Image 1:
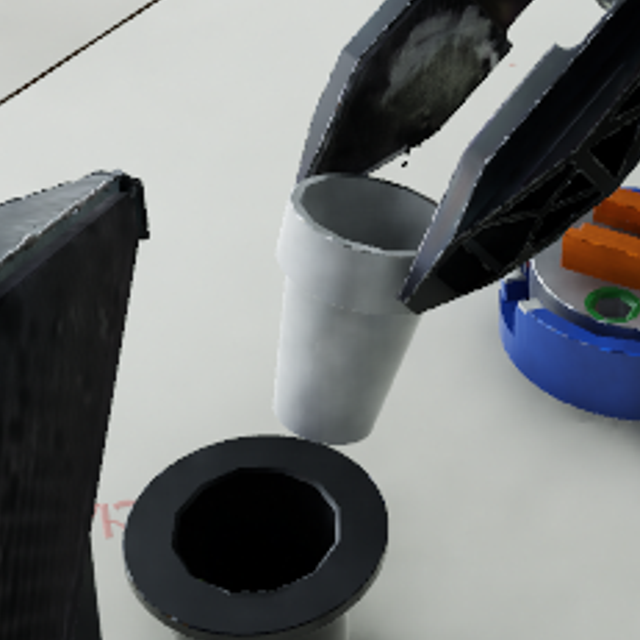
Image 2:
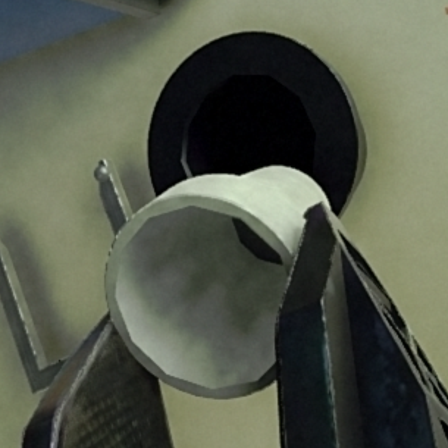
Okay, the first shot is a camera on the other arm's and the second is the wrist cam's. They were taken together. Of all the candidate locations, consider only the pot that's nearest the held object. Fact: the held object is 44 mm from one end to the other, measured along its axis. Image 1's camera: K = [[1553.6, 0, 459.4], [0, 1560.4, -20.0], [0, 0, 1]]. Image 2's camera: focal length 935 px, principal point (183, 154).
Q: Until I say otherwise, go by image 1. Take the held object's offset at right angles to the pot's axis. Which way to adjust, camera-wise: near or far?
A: Near.

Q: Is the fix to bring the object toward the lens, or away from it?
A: Toward the lens, 14.3 mm.

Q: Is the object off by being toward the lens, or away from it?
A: Away from the lens, 14.3 mm.

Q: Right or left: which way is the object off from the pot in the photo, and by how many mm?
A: Right, 13.5 mm

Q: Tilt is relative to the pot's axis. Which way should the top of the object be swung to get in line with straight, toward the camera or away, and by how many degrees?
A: Toward the camera, 8°

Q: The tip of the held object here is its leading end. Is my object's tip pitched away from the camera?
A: No.

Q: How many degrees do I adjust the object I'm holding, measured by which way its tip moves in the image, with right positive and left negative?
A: 14°

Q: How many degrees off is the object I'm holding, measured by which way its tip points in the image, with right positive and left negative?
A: -14°
